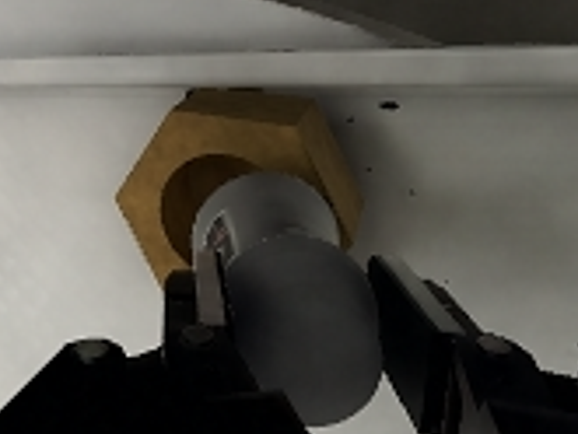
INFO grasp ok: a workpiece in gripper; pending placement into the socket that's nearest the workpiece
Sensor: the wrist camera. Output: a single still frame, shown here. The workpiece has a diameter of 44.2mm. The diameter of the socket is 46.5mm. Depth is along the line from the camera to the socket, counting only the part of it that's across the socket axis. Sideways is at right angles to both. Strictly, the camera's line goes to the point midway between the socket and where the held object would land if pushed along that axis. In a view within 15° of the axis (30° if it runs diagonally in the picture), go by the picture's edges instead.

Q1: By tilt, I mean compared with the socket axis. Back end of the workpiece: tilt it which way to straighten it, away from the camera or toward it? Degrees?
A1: Away from the camera, 15°

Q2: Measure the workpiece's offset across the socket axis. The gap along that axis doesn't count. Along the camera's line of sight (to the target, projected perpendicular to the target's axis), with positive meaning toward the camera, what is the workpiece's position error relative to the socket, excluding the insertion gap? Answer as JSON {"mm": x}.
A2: {"mm": 8.3}

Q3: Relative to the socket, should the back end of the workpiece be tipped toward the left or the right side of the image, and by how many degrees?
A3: Toward the left side, 17 degrees
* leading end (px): [263, 240]
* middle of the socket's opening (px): [224, 220]
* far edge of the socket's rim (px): [195, 270]
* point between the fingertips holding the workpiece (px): [291, 292]
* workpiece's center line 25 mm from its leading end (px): [278, 276]
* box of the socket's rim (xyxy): [159, 154, 295, 283]
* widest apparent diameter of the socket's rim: 143 px
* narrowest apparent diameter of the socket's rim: 121 px
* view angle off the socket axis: 30 degrees
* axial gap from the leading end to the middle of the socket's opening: 12.3 mm
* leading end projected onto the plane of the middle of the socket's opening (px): [272, 224]
